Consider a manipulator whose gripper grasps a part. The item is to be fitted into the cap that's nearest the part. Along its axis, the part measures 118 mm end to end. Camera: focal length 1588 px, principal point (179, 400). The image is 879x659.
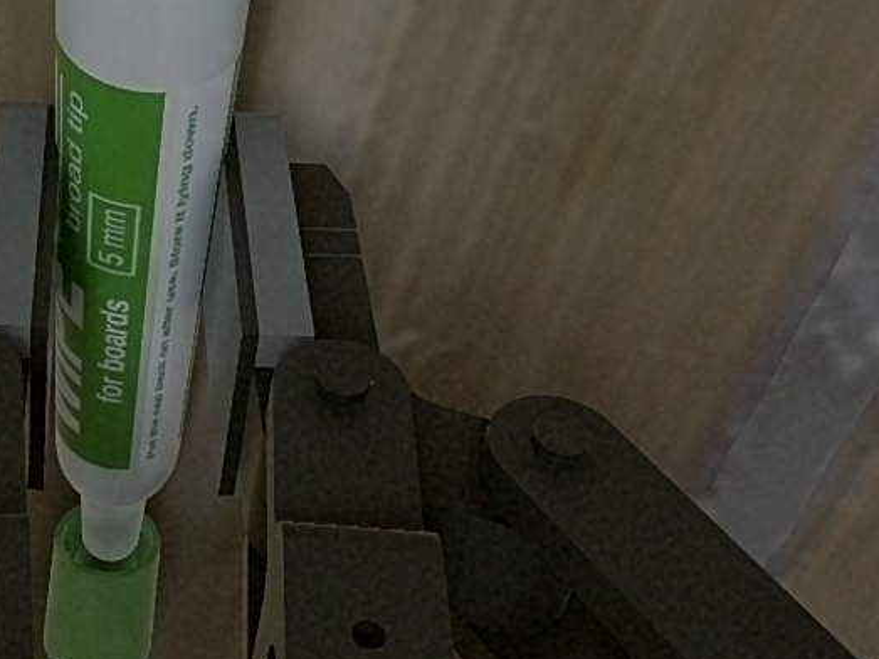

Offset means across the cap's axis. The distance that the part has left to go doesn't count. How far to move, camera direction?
5.5 mm away from the camera.
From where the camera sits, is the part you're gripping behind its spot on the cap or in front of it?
In front
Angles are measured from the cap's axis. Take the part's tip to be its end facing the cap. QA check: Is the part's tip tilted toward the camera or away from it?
The tip is tilted 11.7° away from the camera.
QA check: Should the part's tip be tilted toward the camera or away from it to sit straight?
The tip should be tilted 11.7° toward the camera.
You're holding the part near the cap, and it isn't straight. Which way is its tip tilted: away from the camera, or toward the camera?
away
